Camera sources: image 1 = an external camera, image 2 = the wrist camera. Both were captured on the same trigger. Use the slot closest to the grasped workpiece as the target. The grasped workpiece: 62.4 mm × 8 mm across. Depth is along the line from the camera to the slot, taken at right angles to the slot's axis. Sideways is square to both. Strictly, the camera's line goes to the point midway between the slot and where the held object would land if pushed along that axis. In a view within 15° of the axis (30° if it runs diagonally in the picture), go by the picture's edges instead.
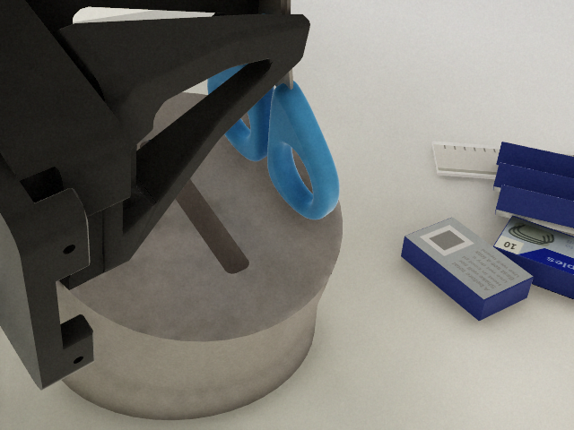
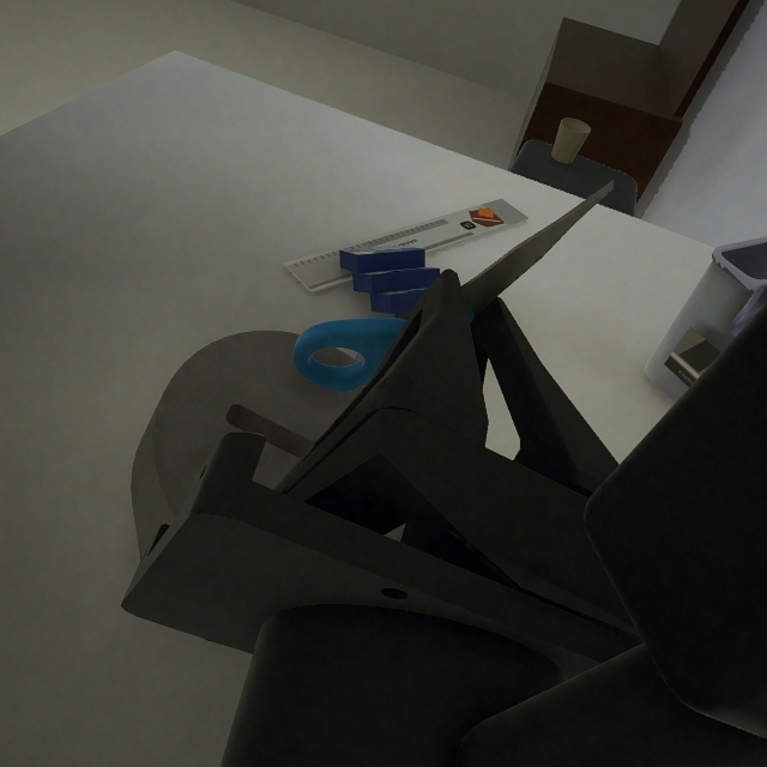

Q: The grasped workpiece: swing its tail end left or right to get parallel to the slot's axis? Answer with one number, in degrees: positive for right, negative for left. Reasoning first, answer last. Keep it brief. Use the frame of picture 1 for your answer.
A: Leading end at [270, 173]
50 mm back along its center line: [272, 81]
If it were straight, that would be at [300, 69]
The difference has a component of 24.7 px left
At about 3.32 px/mm, that's 24.7 / 3.32 = 7.4 mm
Its tail end leans asin(7.4 / 50) = 9° that way, so its leading end points right
Answer: 9
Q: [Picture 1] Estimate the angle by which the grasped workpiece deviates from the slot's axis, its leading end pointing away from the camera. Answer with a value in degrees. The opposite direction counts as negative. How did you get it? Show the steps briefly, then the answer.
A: Leading end at [270, 173]
50 mm back along its center line: [272, 81]
If it were straight, that would be at [300, 69]
The difference has a component of 15.9 px toward the camera
At about 2.26 px/mm, that's 15.9 / 2.26 = 7.0 mm
Its tail end leans asin(7.0 / 50) = 8° that way, so its leading end points away from the camera
Answer: 8
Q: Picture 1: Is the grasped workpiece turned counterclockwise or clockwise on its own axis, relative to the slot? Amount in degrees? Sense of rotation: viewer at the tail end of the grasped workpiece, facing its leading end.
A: 6° counterclockwise
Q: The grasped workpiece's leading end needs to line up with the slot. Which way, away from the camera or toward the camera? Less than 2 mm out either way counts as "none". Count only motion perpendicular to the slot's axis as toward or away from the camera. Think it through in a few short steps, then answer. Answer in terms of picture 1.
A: Picture 1: leading end at [270, 173], slot at [192, 202]
Picture 2: leading end at [354, 393], slot at [306, 449]
Let g be the gap along the axis, d the offset away from picture 1's camera, and s the offset to the right in picture 1
s ≈ 24.0 mm
In picture 1 it looks 15.1 mm out along the axis: 0.61 g + 0.79 d - 0.05 s = 15.1
In picture 2 it looks -1.5 mm across the axis (right is positive): -0.93 d + 0.38 s = -1.5
Solving: g = 11.9 mm, d = 11.4 mm
Answer: Toward
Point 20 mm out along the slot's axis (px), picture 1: [199, 166]
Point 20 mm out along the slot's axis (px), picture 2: [329, 425]
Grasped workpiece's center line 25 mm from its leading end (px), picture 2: [382, 370]
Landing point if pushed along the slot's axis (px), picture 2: [340, 407]
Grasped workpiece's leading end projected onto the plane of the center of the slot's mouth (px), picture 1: [264, 194]
